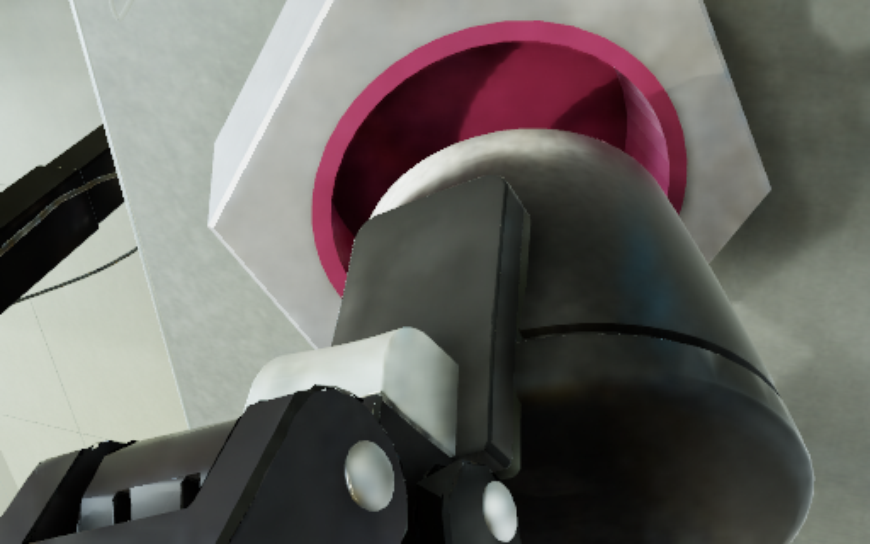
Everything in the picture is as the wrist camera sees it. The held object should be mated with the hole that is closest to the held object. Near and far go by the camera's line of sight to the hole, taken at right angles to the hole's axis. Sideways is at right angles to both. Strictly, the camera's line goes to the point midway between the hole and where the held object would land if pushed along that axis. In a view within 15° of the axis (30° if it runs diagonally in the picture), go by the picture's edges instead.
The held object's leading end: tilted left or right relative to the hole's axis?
right
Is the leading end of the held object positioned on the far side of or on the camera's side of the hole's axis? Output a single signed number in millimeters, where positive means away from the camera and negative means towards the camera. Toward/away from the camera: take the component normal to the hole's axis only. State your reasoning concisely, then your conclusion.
Leading end at [516, 254], hole at [503, 208]
Gap along the axis ≈ 8.6 mm
Pushed straight in, it lands at [504, 227]
Its miss has a component of 17.0 px away from the camera
Scale that way ≈ 4.94 px/mm
Offset = 17.0 / 4.94 = 3.4 mm
=> 3.4
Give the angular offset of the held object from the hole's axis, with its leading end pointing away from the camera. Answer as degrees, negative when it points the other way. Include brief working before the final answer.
If it were straight, the held object would be seen about 36° from end-on
It's seen about 44° from end-on
Its tail end leans 44 - 36 = 8° away from the camera, so its leading end points towards the camera
=> -8
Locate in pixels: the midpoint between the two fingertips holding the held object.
[550, 324]
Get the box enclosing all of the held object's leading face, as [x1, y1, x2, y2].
[360, 125, 672, 355]
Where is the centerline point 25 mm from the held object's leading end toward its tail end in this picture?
[537, 374]
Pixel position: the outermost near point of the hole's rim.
[437, 60]
